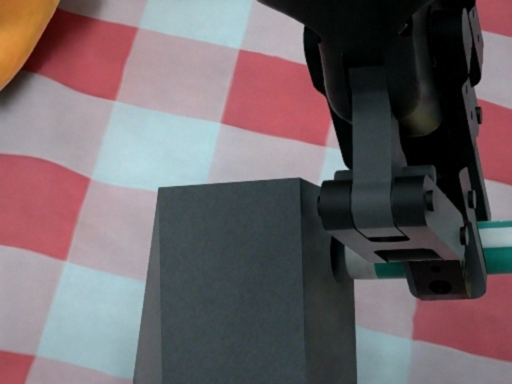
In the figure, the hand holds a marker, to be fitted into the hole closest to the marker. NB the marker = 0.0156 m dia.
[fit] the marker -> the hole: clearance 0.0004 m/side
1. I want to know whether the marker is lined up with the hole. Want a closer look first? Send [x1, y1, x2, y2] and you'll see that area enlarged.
[290, 100, 510, 320]
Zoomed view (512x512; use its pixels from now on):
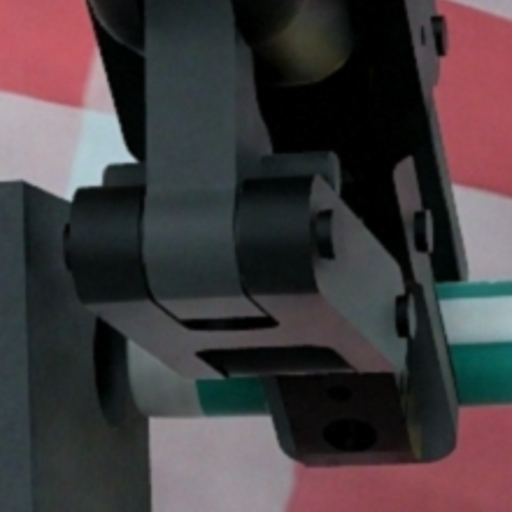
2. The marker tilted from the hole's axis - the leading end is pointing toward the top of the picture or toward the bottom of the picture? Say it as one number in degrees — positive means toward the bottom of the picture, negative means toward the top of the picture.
-1
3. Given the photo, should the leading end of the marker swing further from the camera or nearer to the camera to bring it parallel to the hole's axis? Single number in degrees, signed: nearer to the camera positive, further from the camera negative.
-2
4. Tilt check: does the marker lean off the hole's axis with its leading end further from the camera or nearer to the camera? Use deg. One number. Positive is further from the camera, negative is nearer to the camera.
-2
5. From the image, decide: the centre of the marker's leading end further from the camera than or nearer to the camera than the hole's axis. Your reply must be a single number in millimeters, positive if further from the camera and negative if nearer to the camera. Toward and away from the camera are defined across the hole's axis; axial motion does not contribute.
4.6
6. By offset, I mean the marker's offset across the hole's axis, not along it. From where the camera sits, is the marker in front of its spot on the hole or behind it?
behind
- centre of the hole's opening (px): [111, 364]
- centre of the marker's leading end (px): [137, 360]
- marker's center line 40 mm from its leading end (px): [451, 345]
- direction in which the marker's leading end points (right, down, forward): [-0.96, 0.06, 0.28]
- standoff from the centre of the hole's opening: 2.2 mm
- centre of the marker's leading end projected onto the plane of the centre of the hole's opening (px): [120, 361]
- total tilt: 2°
